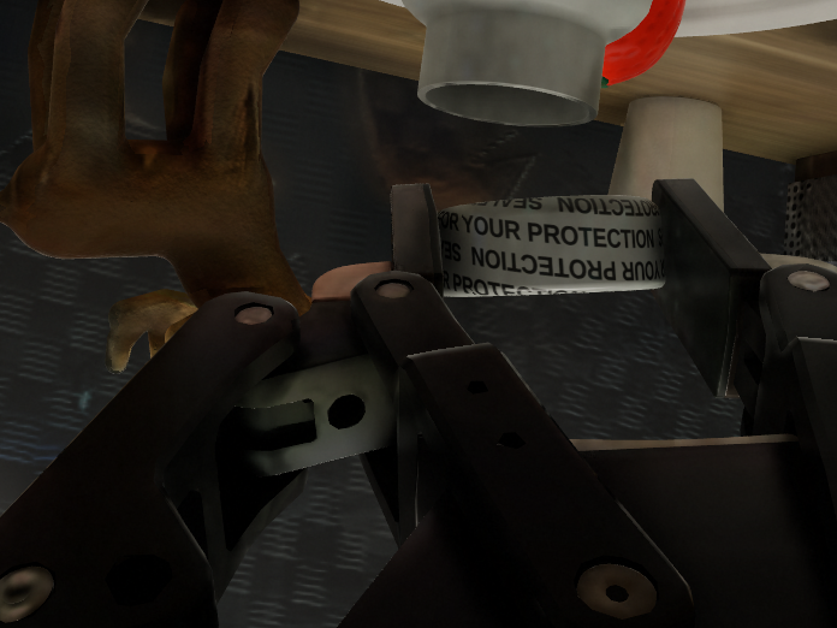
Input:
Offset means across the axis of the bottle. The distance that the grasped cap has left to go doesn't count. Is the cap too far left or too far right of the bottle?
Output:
right
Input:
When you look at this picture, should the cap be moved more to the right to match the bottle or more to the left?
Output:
left
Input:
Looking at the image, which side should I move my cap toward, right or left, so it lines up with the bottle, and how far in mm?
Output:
Left, 8.5 mm
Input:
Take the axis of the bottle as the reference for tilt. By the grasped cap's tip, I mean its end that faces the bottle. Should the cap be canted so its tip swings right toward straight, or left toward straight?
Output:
Right
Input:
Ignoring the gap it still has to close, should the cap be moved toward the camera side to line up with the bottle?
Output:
Yes
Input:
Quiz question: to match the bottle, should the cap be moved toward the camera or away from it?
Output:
Toward it
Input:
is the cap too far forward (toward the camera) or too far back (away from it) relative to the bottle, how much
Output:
too far back, 3.0 mm
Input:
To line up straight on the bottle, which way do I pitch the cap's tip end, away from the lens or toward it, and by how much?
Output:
Away from the lens, 2°
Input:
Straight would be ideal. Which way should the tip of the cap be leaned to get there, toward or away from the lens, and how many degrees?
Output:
Away from the lens, 2°
